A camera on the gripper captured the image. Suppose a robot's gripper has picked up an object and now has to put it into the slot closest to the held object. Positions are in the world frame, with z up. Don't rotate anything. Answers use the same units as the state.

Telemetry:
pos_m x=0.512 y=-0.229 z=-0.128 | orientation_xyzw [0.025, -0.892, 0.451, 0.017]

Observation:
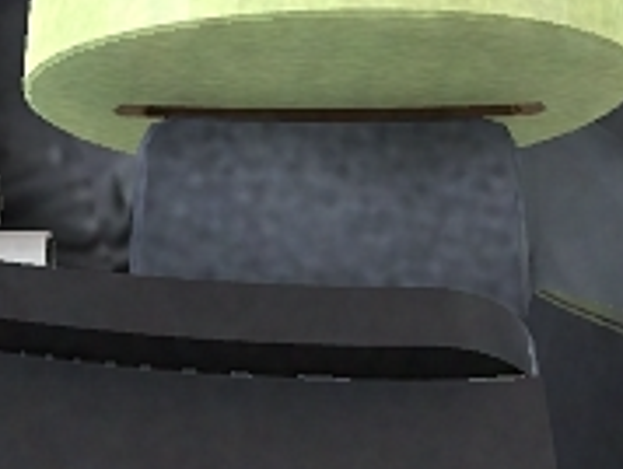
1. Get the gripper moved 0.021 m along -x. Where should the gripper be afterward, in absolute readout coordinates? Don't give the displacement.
x=0.491 y=-0.229 z=-0.128
